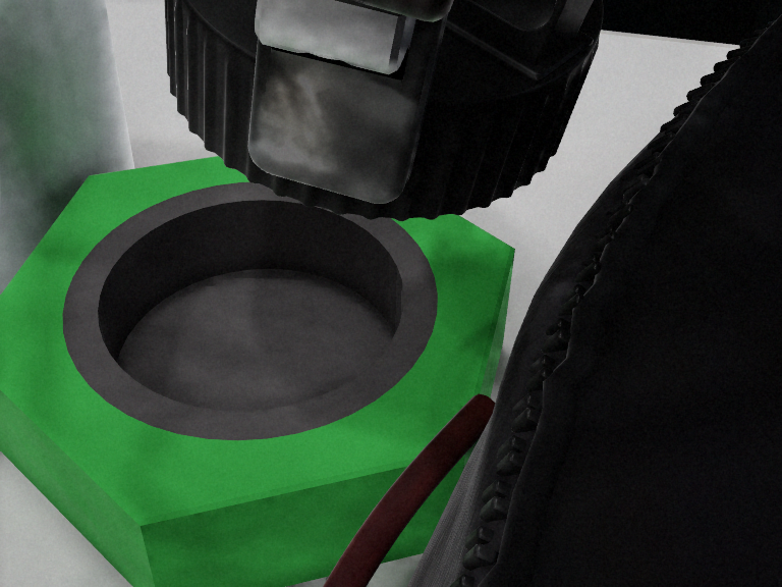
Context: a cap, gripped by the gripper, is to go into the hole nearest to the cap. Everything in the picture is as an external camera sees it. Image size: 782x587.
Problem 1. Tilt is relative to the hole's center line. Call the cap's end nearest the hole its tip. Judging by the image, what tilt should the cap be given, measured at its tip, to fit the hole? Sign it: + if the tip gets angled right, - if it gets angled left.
7.6°
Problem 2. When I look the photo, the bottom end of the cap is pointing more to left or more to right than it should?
left
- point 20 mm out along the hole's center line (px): (246, 228)
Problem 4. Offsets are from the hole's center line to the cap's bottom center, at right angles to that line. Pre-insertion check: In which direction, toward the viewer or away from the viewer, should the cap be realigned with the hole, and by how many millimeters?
Away from the viewer, 24.2 mm
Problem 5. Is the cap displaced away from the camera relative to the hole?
No
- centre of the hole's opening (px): (252, 294)
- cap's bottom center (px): (370, 81)
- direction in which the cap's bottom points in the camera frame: [-0.16, 0.66, 0.74]
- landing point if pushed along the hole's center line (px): (368, 365)
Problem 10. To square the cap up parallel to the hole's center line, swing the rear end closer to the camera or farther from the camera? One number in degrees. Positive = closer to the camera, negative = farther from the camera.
-5.4
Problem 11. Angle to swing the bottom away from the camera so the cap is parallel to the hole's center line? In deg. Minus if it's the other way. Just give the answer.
-5.4
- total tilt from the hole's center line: 9.3°
